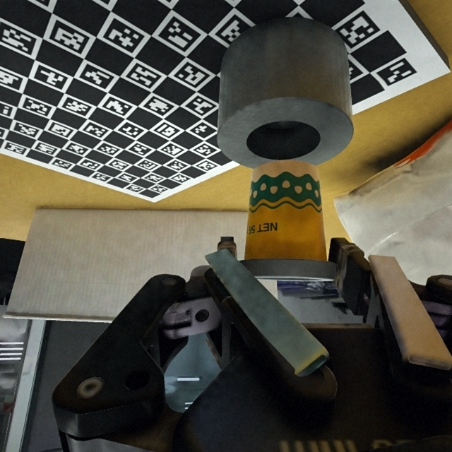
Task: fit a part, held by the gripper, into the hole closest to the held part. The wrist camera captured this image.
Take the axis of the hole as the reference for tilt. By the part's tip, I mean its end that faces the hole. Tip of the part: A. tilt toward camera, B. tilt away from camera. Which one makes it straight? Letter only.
B
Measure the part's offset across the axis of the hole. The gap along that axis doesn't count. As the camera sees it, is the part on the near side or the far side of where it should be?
the far side
